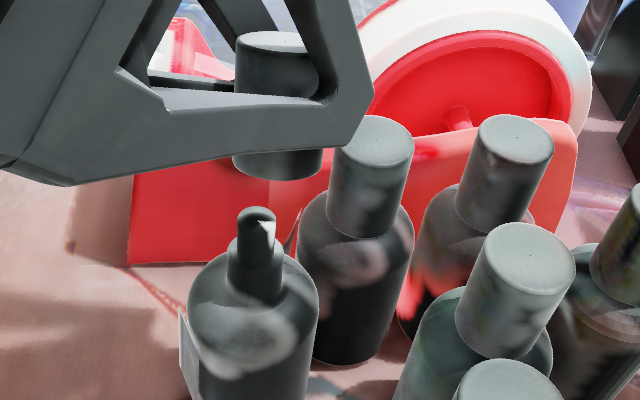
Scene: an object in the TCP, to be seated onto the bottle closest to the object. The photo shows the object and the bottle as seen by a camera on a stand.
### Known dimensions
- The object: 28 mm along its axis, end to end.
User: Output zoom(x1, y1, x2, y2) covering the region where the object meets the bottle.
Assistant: zoom(130, 20, 400, 290)
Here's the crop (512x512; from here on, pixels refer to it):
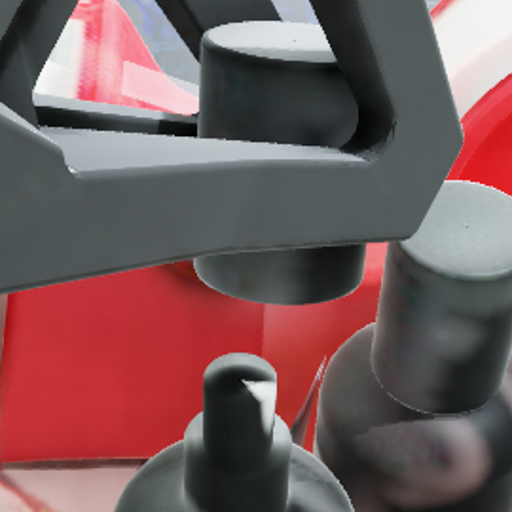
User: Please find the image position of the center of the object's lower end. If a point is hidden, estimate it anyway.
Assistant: [279, 272]
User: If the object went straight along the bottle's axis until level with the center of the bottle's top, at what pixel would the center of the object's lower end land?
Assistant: [275, 327]
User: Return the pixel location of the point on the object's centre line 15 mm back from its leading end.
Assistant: [286, 154]
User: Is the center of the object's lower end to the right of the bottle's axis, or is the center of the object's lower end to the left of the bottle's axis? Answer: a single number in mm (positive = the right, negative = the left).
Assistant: 4
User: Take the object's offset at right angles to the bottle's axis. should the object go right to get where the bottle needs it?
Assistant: no
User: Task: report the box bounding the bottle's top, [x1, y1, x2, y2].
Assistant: [202, 352, 277, 407]
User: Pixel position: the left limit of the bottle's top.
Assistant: [202, 377]
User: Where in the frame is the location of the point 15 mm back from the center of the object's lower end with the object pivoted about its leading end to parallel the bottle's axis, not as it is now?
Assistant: [285, 174]
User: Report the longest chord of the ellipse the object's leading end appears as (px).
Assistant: 170
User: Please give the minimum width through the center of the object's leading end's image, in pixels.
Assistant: 67
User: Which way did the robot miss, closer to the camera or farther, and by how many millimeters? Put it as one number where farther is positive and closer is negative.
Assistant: +9 mm
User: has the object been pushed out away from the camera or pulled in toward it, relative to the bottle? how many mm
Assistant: pushed out away from the camera, 9 mm
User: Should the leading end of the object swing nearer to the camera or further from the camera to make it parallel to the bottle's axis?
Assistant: further
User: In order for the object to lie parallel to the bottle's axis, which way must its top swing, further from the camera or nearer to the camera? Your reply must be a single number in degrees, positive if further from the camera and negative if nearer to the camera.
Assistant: -19
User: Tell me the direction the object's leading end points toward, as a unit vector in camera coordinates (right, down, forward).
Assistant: [-0.09, 0.90, 0.44]
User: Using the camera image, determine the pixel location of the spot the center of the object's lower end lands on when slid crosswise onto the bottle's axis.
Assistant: [242, 323]
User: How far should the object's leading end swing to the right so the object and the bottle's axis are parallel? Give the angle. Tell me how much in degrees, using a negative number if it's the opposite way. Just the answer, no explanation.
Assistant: 0
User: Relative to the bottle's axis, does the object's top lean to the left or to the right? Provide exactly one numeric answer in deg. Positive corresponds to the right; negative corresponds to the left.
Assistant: 0
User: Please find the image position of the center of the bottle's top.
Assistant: [240, 379]
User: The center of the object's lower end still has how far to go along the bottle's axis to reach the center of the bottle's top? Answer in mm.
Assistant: 10 mm
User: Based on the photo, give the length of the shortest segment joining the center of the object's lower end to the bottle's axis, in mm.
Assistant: 10
